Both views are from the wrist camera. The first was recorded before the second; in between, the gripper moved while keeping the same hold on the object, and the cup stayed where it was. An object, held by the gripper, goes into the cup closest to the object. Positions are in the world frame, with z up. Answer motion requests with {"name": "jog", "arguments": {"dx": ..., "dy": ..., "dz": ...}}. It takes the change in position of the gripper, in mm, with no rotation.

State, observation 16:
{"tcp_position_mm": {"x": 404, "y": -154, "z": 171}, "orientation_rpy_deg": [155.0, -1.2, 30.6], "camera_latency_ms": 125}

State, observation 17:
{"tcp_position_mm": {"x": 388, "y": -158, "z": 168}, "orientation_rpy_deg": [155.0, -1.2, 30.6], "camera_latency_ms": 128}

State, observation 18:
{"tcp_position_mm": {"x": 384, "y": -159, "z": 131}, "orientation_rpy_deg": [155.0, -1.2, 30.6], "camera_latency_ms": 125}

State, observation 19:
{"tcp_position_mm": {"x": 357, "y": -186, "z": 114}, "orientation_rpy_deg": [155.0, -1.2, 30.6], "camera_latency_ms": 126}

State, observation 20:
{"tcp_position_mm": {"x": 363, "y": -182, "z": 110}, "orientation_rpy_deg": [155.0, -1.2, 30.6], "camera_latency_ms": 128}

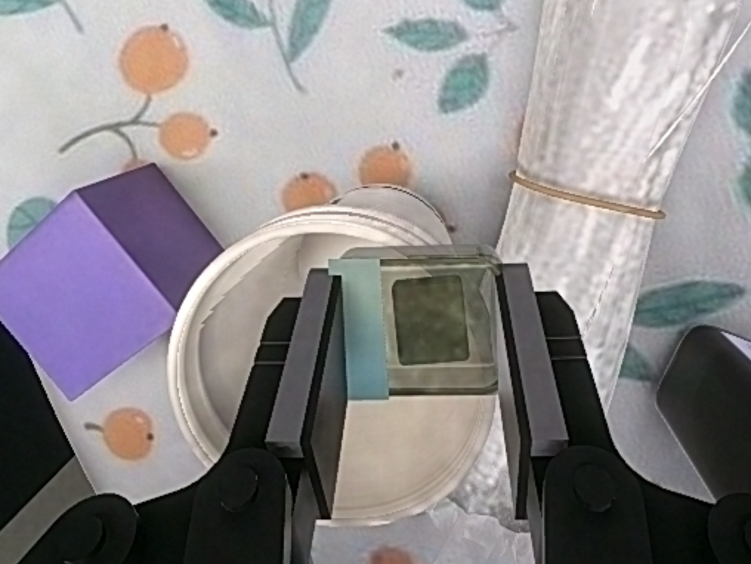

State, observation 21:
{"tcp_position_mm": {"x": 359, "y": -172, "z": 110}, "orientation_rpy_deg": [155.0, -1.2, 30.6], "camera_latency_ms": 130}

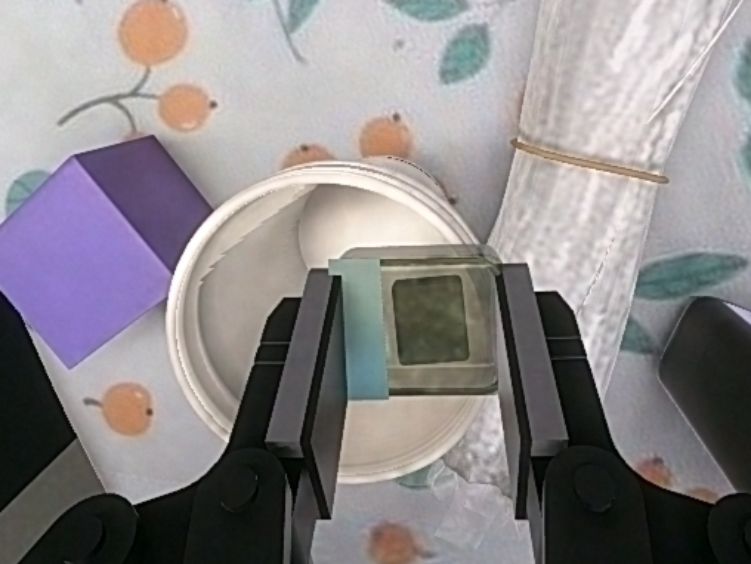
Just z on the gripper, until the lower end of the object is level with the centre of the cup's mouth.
{"name": "jog", "arguments": {"dx": 0, "dy": 0, "dz": -3}}
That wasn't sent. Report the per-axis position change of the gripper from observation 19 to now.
{"x": 2, "y": 14, "z": -4}
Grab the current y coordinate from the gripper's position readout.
-172
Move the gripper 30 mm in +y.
{"name": "jog", "arguments": {"dx": 0, "dy": 30, "dz": 0}}
